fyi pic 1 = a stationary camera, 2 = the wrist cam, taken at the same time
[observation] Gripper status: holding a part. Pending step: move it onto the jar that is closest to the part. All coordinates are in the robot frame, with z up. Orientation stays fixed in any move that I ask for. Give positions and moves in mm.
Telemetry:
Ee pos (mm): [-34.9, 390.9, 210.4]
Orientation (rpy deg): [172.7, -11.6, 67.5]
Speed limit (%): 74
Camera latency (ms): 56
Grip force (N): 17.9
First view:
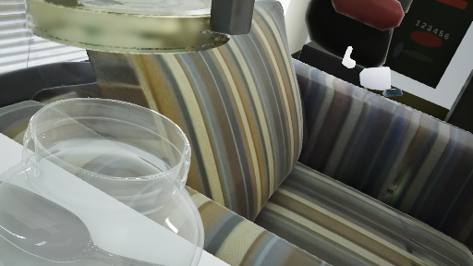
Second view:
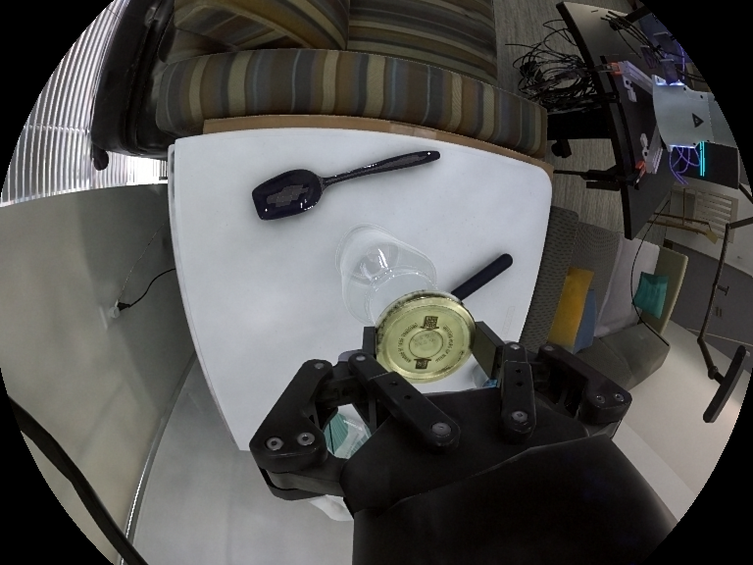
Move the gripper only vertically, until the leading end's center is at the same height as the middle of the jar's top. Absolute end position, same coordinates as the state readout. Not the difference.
[-34.9, 390.9, 169.8]
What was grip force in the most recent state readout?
17.9 N
